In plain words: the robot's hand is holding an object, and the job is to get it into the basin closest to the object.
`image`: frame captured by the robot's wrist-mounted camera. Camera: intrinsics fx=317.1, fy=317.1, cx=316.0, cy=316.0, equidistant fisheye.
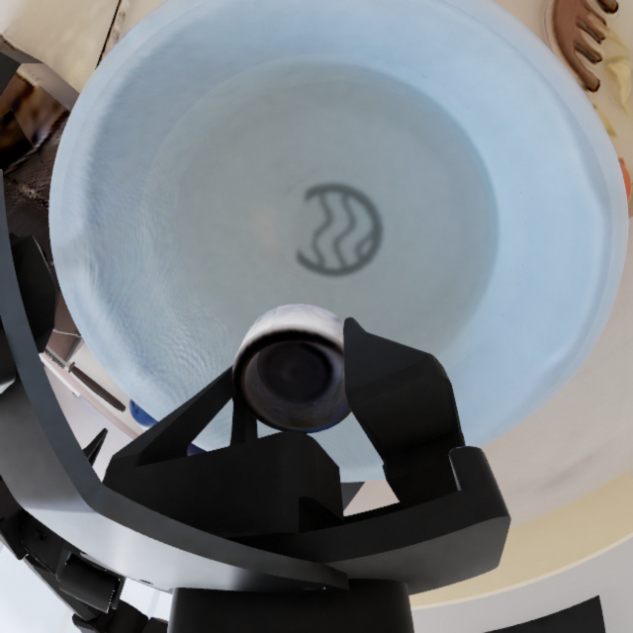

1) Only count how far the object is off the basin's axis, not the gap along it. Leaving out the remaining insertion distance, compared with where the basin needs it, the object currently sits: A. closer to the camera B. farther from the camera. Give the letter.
B
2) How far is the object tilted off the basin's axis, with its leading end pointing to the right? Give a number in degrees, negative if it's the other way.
-0.2
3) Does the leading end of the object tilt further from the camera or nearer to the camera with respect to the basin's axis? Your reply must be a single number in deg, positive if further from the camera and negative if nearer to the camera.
11.6
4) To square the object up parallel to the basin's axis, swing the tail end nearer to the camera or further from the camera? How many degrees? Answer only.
Further, 11.6 deg
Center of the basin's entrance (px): [313, 298]
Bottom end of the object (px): [300, 361]
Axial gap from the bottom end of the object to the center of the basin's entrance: 6 mm
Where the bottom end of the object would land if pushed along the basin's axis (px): [302, 352]
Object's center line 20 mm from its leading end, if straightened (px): [294, 392]
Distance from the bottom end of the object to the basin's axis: 30 mm
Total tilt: 11.6 deg
